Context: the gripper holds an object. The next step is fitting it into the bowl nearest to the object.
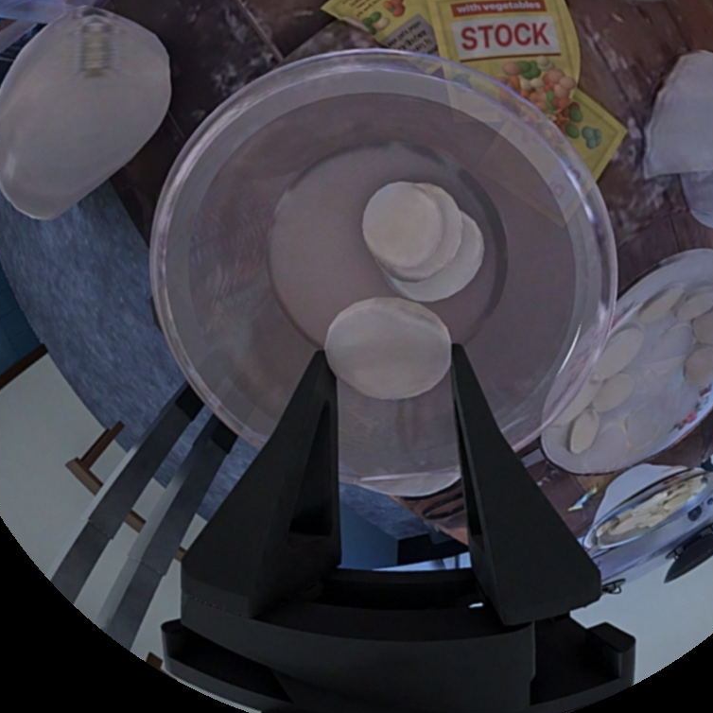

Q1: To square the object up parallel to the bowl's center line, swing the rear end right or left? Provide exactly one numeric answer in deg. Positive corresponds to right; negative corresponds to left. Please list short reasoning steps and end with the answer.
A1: Leading end at [388, 348]
10 mm back along its center line: [387, 371]
If it were straight, that would be at [386, 366]
The difference has a component of 1.6 px right
At about 3.41 px/mm, that's 1.6 / 3.41 = 0.5 mm
Its rear end leans asin(0.5 / 10) = 3° that way, so its leading end points left
So: -3

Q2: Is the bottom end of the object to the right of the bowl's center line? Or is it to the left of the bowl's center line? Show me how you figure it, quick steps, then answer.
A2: Leading end at [388, 348], bowl at [367, 336]
Gap along the axis ≈ 5.4 mm
Pushed straight in, it lands at [389, 339]
Its miss has a component of 22.8 px right
Scale that way ≈ 3.02 px/mm
Offset = 22.8 / 3.02 = 7.5 mm
So: Right

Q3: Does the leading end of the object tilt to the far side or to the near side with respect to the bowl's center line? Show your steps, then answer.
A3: If it were straight, the object would be seen about 34° from end-on
It's seen about 43° from end-on
Its rear end leans 43 - 34 = 9° to the far side, so its leading end points to the near side
So: Near side
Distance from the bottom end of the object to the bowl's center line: 7.6 mm
